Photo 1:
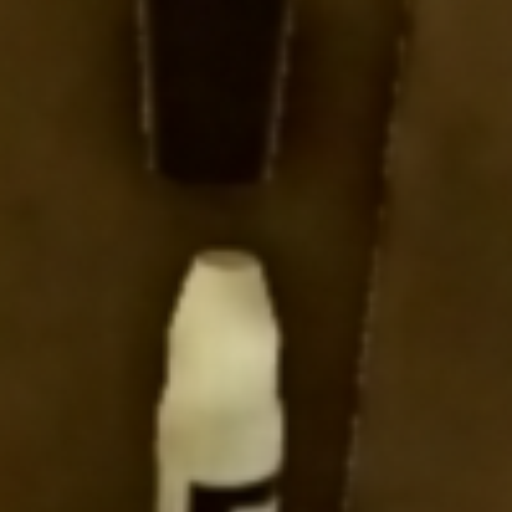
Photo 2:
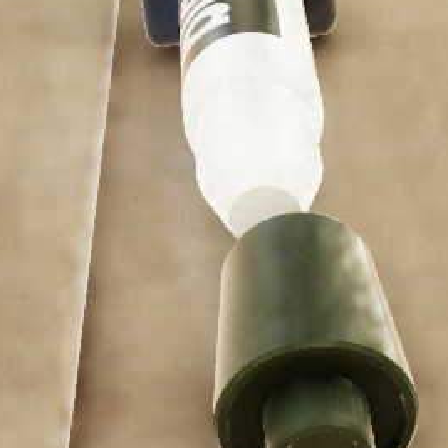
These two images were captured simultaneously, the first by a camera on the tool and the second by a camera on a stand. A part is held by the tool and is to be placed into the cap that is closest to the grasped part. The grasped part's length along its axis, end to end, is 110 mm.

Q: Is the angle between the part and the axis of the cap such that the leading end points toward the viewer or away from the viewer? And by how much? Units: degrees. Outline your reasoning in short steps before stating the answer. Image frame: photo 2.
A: Leading end at x=265, y=218
50 mm back along its center line: x=243, y=25
If it were straight, that would be at x=244, y=22
The difference has a component of 2.6 px away from the viewer
At about 6.81 px/mm, that's 2.6 / 6.81 = 0.4 mm
Its rear end leans asin(0.4 / 50) = 0° that way
Answer: 0°
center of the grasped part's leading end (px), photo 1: x=227, y=260
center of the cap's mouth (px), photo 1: x=209, y=169
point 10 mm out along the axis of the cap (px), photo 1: x=206, y=248
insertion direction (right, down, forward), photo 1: [0.08, -0.88, -0.48]
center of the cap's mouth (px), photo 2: x=297, y=275
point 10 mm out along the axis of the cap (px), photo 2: x=290, y=221
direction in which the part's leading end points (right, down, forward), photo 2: [0.11, 0.62, -0.78]
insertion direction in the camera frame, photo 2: [0.10, 0.62, -0.77]
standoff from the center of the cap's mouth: 11.5 mm
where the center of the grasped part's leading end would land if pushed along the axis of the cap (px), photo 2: x=271, y=279
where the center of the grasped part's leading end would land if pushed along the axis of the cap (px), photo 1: x=231, y=170
